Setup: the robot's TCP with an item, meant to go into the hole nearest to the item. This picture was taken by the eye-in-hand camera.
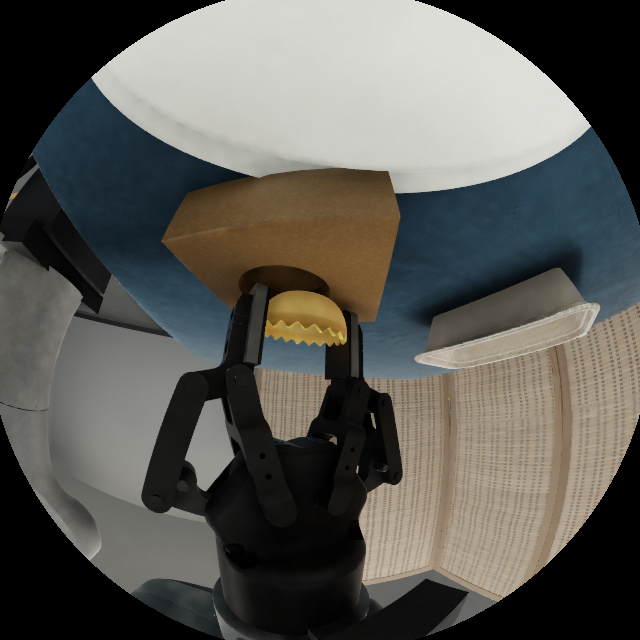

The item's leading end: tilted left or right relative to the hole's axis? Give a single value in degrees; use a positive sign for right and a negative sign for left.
2.7

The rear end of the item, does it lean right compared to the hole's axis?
no

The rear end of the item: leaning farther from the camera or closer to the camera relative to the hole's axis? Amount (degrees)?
farther, 6.7 deg

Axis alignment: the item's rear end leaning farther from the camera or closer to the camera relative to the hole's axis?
farther
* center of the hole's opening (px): (284, 291)
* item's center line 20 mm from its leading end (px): (300, 335)
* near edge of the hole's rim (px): (284, 265)
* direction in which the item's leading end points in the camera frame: [0.11, -0.96, 0.26]
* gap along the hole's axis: 0.002 m
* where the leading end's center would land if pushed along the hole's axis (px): (306, 295)
